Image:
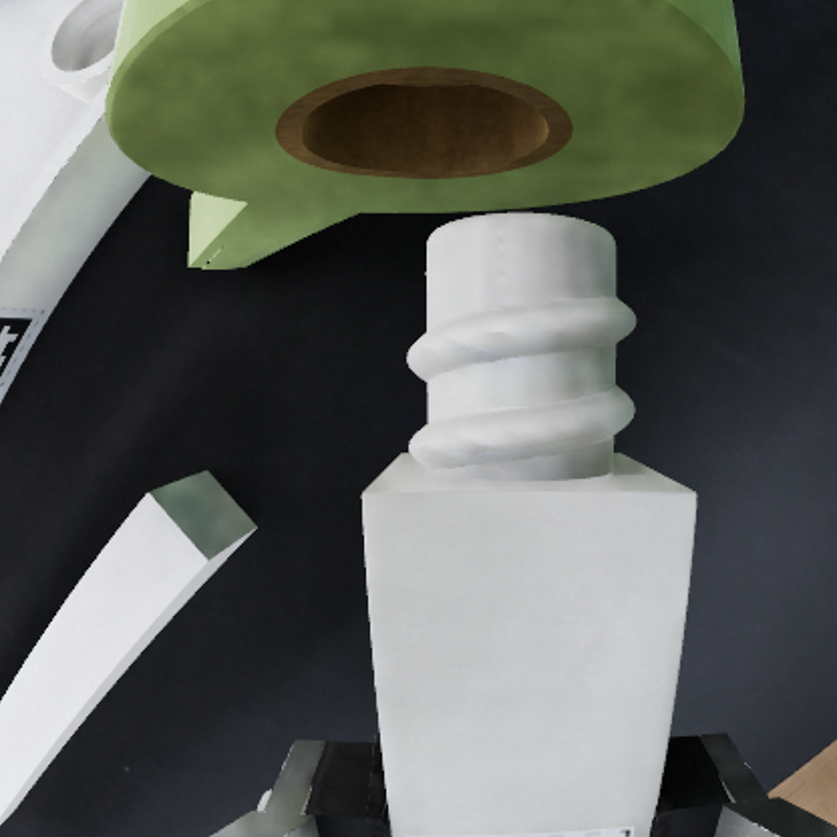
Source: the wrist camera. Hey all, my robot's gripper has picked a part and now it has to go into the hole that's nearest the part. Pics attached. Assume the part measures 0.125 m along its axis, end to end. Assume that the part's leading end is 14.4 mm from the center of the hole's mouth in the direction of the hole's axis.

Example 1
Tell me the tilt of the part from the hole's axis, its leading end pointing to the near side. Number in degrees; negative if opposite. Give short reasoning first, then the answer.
Leading end at (521, 234)
50 mm back along its center line: (518, 666)
If it were straight, that would be at (517, 666)
The difference has a component of 0.3 px to the far side
At about 3.69 px/mm, that's 0.3 / 3.69 = 0.1 mm
Its back end leans asin(0.1 / 50) = 0° that way
Answer: 0
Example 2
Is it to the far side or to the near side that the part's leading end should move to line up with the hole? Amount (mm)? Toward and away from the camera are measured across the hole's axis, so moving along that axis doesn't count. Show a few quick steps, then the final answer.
Leading end at (521, 234), hole at (423, 134)
Gap along the axis ≈ 14.4 mm
Pushed straight in, it lands at (520, 118)
Its miss has a component of 15.9 px to the near side
Scale that way ≈ 3.34 px/mm
Offset = 15.9 / 3.34 = 4.8 mm
Answer: 4.8 mm to the far side
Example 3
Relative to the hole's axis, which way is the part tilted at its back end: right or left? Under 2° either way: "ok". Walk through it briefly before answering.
Leading end at (521, 234)
50 mm back along its center line: (518, 666)
If it were straight, that would be at (517, 666)
The difference has a component of 1.4 px right
At about 8.17 px/mm, that's 1.4 / 8.17 = 0.2 mm
Its back end leans asin(0.2 / 50) = 0° that way
Answer: ok
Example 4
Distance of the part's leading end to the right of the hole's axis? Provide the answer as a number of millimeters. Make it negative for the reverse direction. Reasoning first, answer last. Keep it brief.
Leading end at (521, 234), hole at (423, 134)
Gap along the axis ≈ 14.4 mm
Pushed straight in, it lands at (520, 118)
Its miss has a component of 96.8 px right
Scale that way ≈ 8.86 px/mm
Offset = 96.8 / 8.86 = 10.9 mm
Answer: 10.9
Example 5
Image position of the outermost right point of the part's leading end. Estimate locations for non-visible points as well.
(613, 239)
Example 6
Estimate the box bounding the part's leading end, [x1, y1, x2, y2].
[426, 209, 615, 253]
